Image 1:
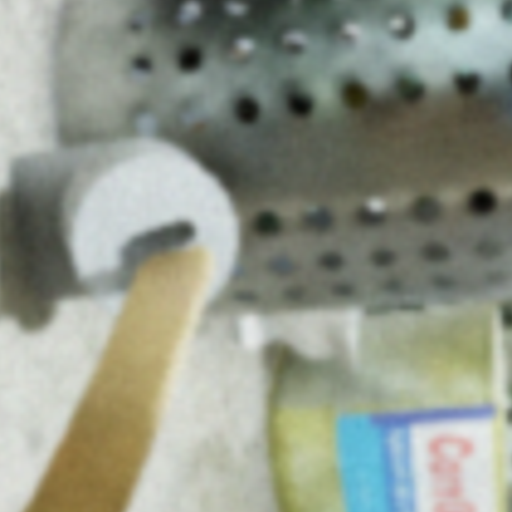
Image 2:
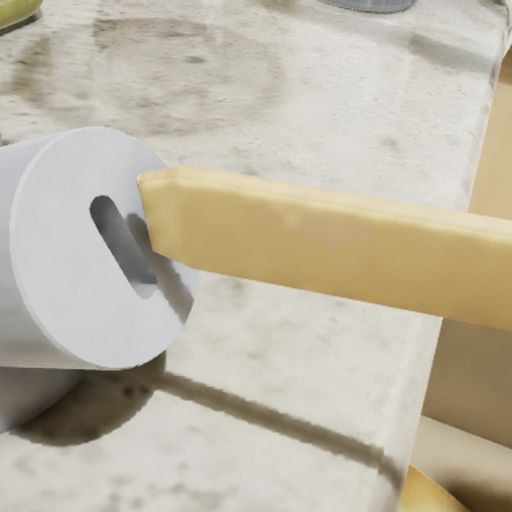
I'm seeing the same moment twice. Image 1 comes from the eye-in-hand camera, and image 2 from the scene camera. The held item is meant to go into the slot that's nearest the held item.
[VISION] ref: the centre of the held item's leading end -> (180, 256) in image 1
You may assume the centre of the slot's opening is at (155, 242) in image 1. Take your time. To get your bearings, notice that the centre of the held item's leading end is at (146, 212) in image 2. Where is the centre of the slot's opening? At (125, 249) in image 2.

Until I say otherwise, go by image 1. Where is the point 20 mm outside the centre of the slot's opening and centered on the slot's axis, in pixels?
(168, 262)
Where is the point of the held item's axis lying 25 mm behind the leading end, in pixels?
(166, 294)
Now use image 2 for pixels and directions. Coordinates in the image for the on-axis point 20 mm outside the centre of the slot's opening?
(222, 239)
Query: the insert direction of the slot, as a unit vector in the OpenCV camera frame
[-0.90, 0.04, 0.44]
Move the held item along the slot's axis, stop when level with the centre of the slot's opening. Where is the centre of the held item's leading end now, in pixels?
(126, 214)
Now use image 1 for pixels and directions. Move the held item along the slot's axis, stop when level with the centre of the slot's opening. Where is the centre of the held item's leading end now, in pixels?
(177, 252)
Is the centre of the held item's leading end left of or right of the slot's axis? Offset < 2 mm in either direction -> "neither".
right
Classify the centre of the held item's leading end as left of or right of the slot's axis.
right
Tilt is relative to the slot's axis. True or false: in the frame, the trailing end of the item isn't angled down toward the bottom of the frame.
False
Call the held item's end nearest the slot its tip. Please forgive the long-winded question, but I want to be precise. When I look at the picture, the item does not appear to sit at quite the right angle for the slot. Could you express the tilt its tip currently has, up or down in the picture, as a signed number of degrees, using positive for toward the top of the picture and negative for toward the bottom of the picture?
+6.1°
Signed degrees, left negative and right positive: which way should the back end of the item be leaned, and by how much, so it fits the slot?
+16.3°
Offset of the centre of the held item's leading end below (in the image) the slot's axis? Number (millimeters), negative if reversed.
2.0
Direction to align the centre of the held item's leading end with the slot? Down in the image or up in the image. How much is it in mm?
up, 2.0 mm
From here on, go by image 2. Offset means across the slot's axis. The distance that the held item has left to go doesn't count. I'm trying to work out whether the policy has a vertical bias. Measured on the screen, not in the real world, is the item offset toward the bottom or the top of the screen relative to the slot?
Top
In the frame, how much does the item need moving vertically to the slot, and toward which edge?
5.7 mm, toward the bottom edge
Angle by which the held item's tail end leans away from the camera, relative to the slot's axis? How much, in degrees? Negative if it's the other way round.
7.9
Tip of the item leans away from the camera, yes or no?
No
